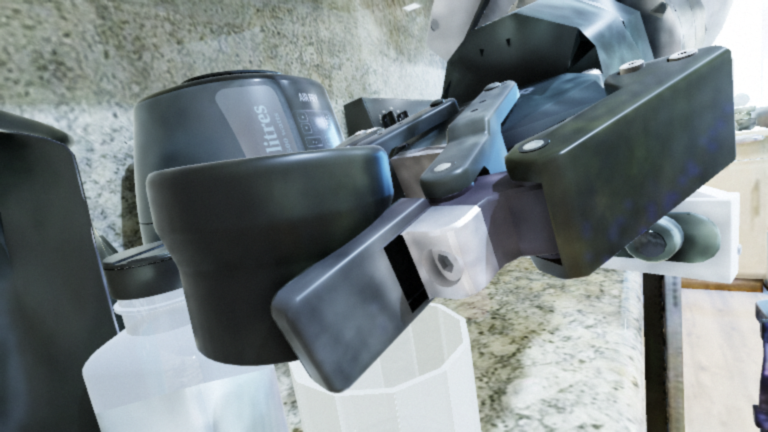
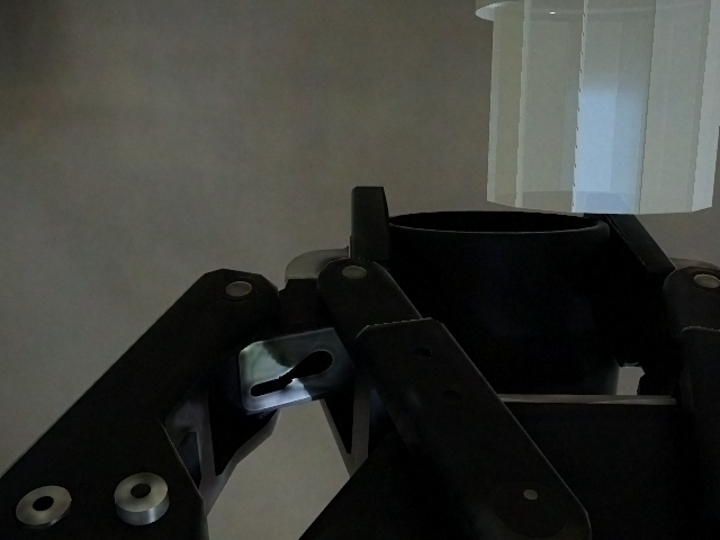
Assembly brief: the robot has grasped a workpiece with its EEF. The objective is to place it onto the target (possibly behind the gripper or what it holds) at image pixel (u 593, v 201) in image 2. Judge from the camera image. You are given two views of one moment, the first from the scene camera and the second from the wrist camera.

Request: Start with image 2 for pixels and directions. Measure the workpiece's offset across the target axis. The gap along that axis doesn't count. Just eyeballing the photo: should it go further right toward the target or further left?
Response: It should go further right.
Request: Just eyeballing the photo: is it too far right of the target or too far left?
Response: It's too far left.
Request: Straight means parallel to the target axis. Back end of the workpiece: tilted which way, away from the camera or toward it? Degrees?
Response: Toward the camera, 2°
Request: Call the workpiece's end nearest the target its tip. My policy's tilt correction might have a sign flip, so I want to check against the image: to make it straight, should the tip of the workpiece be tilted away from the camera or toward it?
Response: The tip should be tilted toward the camera.
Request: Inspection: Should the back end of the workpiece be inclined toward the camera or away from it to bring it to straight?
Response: The back end should be inclined 2° away from the camera.
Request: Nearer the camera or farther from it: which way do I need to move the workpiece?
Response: Nearer the camera.
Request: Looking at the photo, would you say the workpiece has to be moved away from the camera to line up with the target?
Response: No
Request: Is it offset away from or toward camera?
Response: Away
